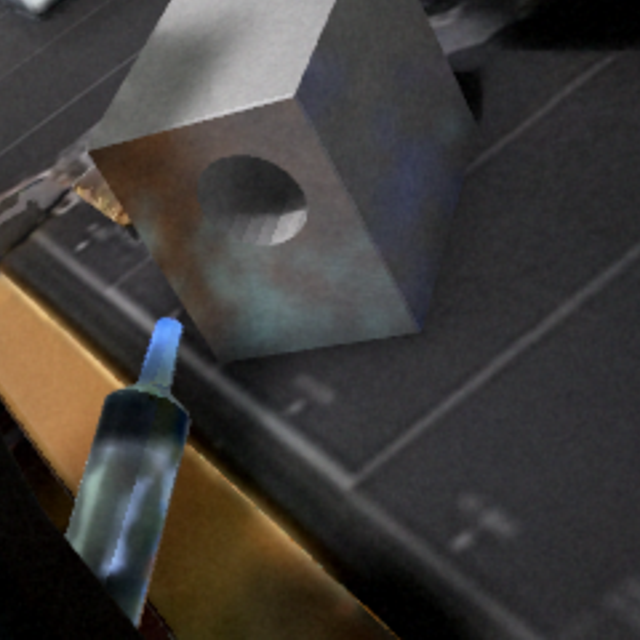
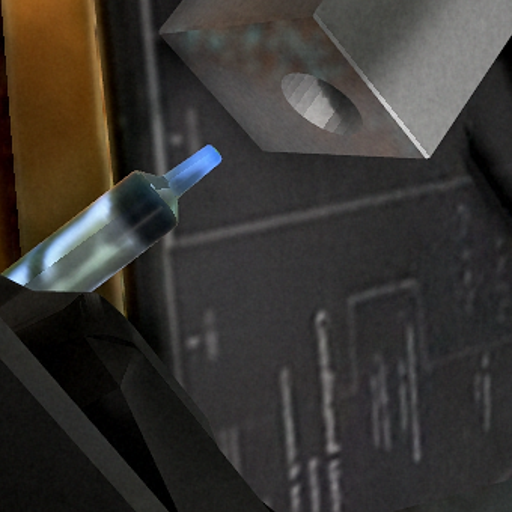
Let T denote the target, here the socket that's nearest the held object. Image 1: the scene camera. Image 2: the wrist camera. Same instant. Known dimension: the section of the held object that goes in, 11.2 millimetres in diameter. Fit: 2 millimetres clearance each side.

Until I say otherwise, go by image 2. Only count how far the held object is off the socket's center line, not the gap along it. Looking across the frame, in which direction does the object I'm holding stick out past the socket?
To the left.
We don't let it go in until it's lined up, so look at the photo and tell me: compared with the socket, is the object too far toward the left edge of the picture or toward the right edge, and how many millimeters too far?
Toward the left edge, 9.4 mm
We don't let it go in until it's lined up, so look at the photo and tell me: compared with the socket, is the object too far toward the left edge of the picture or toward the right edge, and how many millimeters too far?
Toward the left edge, 9.4 mm
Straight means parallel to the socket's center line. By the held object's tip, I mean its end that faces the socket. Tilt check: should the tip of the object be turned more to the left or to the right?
left
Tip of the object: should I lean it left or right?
Left.
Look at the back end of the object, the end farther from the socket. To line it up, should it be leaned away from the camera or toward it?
Toward it
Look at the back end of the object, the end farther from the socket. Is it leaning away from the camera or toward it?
Away
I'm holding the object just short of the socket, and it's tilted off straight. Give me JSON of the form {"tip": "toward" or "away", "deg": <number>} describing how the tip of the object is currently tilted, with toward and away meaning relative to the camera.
{"tip": "toward", "deg": 13}
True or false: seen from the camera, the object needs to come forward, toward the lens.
False
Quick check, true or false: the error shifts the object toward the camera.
True
